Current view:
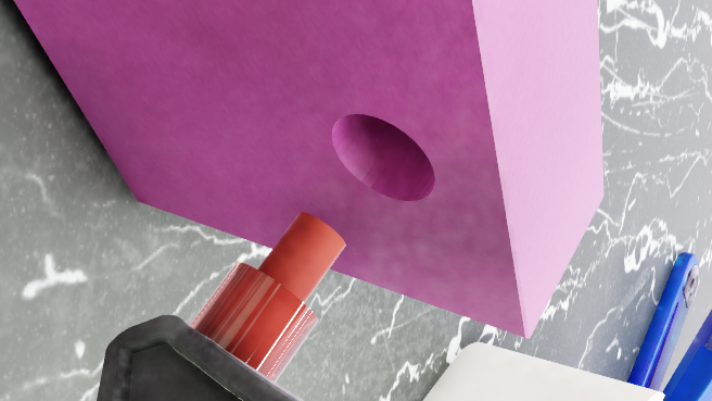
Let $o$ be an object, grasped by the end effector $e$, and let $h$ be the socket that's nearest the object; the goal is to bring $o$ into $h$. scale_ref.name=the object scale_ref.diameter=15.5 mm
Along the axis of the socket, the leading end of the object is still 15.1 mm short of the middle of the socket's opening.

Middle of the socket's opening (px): (382, 159)
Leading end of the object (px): (322, 229)
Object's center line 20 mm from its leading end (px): (247, 333)
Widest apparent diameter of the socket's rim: 118 px
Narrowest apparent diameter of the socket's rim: 65 px
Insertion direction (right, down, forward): [0.52, -0.70, 0.48]
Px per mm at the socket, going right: 6.1
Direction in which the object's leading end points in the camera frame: [0.57, -0.78, 0.26]
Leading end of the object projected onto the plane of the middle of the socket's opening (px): (370, 164)
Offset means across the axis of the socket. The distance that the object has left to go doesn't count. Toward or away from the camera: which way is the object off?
Away from the camera
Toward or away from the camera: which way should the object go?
Toward the camera
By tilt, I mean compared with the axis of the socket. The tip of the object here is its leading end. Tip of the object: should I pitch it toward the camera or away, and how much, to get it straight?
Away, 13°
